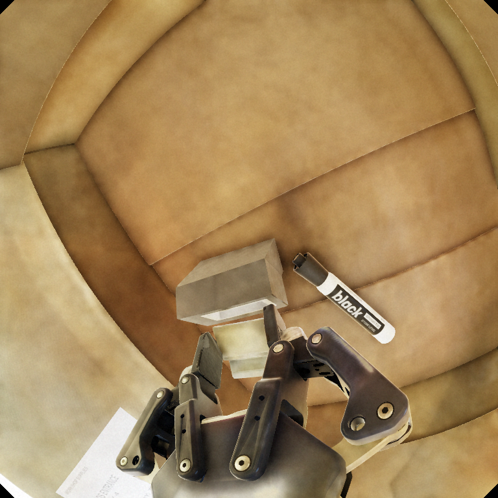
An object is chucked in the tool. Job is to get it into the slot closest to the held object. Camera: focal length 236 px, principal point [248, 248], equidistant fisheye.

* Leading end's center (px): [244, 321]
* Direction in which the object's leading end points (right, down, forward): [-0.20, -0.94, 0.27]
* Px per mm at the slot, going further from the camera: 0.3
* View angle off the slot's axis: 75.9°
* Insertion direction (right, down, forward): [-0.16, -0.86, 0.48]
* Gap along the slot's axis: 9.3 mm
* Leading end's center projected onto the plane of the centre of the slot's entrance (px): [242, 308]

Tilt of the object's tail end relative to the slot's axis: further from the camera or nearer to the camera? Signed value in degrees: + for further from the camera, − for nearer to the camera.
12.9

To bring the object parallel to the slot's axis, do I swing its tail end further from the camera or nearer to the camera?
Nearer

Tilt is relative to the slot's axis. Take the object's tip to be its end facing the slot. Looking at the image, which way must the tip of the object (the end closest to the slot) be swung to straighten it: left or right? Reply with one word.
right

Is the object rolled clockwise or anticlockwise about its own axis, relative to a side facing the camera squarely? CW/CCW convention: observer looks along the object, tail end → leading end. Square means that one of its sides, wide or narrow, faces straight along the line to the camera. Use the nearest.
Anticlockwise

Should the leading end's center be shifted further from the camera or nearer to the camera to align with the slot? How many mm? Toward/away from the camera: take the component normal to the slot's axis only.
Can't tell exactly from this view: probably between 2.0 mm further and 15.0 mm further. I'd look again from closer, or from another side.
